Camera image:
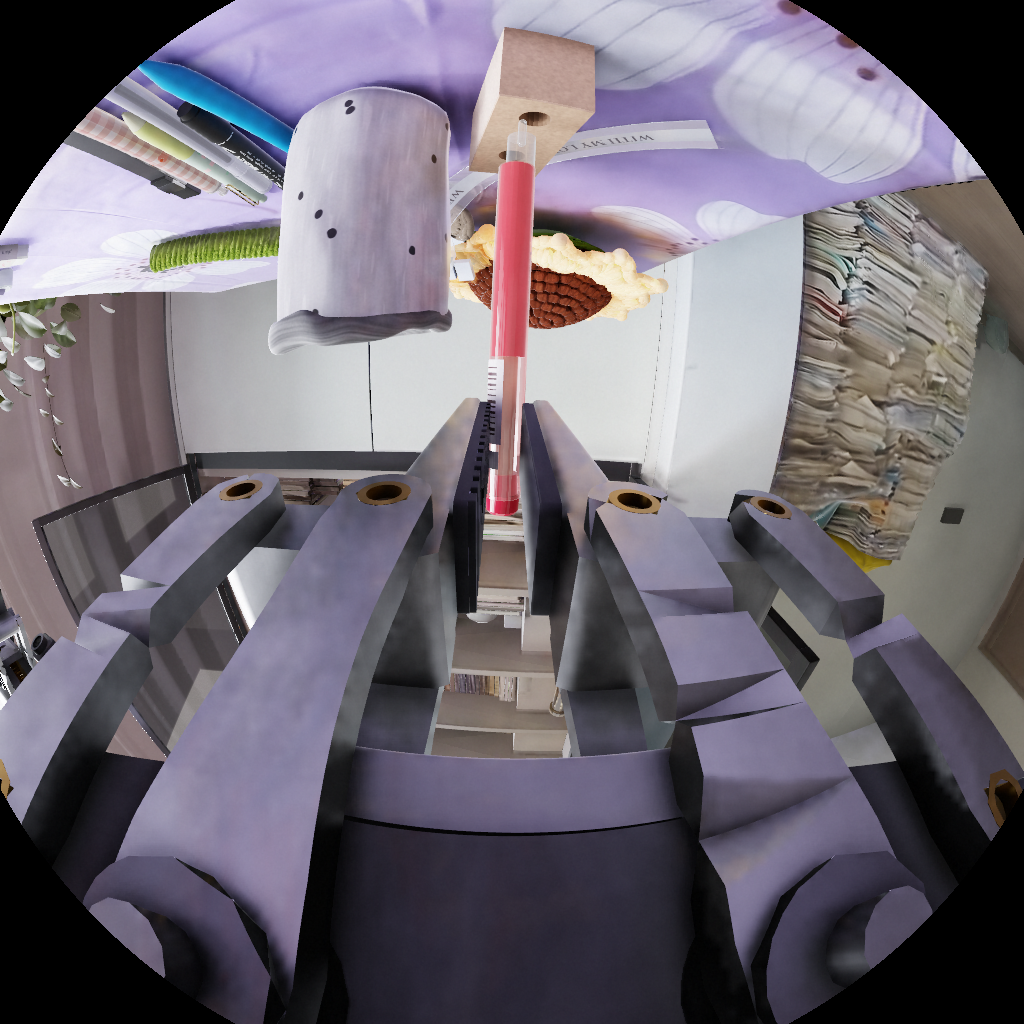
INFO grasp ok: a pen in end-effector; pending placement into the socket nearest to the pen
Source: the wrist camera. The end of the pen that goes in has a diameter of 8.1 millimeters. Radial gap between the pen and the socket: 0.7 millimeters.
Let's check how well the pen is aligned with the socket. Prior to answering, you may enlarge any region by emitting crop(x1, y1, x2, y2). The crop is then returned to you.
crop(480, 100, 580, 200)
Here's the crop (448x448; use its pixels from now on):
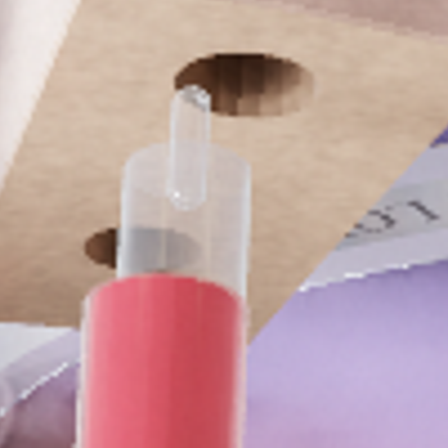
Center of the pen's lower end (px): (192, 89)
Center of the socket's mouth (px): (247, 86)
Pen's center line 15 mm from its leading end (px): (183, 258)
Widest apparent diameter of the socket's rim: 148 px
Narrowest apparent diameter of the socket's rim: 66 px
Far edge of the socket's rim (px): (244, 118)
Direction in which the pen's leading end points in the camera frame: [0.04, -0.94, -0.34]
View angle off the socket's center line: 58 deg

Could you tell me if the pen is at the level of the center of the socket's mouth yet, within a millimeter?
Yes
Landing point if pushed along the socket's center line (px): (192, 87)
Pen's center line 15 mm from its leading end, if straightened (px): (183, 265)

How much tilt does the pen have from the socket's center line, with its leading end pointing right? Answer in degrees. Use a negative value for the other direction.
0

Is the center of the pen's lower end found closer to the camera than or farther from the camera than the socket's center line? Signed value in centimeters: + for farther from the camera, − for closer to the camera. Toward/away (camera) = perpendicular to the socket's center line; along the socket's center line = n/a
0.06

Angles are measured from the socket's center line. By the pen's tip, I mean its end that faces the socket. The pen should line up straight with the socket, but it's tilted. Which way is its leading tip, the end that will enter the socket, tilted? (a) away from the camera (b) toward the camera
a

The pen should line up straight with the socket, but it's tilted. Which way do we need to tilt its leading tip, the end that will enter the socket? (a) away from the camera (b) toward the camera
b
